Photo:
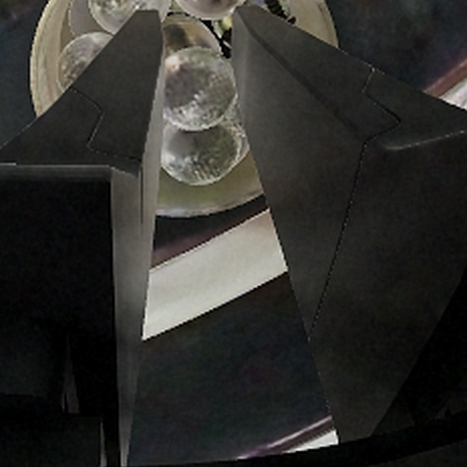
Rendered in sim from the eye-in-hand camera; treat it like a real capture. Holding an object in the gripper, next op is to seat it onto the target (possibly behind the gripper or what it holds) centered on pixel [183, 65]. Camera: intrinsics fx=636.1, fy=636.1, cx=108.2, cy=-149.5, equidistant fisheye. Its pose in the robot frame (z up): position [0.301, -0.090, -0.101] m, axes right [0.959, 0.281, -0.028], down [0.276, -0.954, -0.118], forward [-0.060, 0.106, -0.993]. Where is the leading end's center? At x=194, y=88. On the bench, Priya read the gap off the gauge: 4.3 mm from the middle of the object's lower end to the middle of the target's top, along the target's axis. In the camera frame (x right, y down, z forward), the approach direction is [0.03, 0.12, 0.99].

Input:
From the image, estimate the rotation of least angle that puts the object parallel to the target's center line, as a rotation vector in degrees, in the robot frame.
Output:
[0, -1, 0]
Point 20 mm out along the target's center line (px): x=194, y=92

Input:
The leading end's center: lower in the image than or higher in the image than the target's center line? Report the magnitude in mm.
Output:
3.3 mm lower

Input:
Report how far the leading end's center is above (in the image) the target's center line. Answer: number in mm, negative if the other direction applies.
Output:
-3.3

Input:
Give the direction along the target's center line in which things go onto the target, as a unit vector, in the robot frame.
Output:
[0.00, 0.00, -1.00]
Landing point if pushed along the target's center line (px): x=192, y=82

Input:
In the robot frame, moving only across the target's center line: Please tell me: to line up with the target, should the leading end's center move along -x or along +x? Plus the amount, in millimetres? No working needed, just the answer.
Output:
2.5 mm -x
